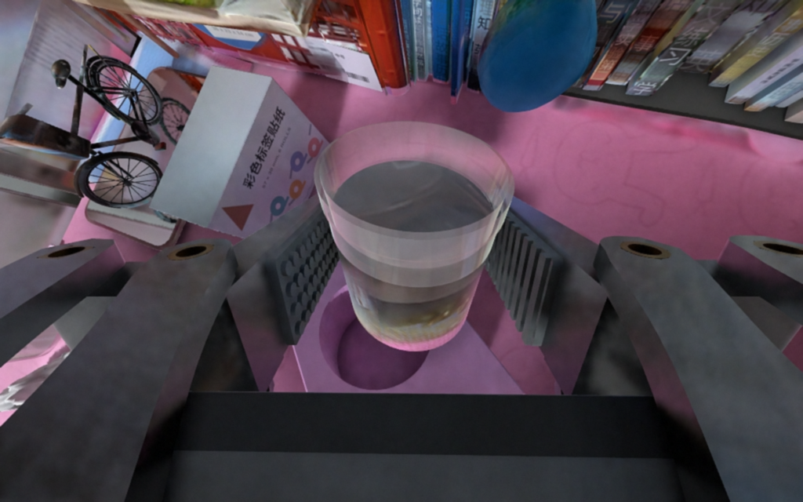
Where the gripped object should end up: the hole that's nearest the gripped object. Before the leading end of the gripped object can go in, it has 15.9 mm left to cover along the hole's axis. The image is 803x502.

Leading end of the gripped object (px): (409, 291)
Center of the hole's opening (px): (375, 324)
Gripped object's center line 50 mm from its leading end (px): (410, 201)
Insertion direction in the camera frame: [0.06, 0.65, 0.76]
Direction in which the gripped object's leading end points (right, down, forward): [0.01, 0.66, 0.75]
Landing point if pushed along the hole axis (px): (410, 309)
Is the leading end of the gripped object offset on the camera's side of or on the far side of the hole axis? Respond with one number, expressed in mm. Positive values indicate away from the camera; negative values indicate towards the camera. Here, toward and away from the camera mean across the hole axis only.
4.4
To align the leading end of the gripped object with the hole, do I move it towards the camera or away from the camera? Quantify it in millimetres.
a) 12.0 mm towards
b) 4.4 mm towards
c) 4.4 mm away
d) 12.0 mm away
b
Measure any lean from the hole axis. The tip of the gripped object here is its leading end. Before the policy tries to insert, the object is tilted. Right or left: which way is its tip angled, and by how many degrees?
Left, 3.3 degrees
